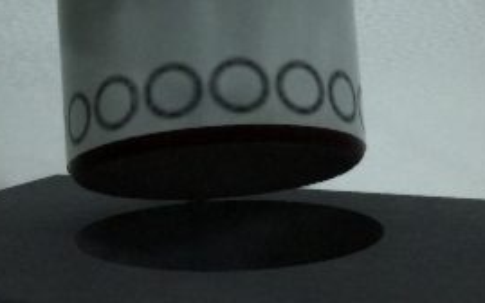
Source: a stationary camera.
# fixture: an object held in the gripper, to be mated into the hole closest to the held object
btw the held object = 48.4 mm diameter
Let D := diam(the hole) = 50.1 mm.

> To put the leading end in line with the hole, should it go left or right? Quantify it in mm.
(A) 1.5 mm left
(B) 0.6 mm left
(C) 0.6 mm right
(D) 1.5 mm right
D

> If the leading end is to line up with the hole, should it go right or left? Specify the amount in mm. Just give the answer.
right, 1.5 mm

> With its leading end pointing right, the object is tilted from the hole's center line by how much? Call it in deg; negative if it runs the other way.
2

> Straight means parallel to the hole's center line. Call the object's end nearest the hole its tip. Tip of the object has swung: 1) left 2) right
2

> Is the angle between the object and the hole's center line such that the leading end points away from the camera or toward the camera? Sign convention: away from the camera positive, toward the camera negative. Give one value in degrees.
-21

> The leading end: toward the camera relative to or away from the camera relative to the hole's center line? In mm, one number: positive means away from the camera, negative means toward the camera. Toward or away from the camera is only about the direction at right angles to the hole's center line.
2.3

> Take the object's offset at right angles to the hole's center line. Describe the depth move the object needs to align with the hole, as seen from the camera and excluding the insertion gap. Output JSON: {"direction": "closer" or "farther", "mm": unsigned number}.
{"direction": "closer", "mm": 2.3}
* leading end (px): (218, 175)
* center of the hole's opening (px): (229, 230)
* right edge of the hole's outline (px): (382, 225)
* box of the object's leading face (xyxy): [70, 139, 364, 202]
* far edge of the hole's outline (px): (227, 200)
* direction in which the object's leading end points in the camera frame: [0.07, 0.99, -0.08]
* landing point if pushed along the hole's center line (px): (220, 227)
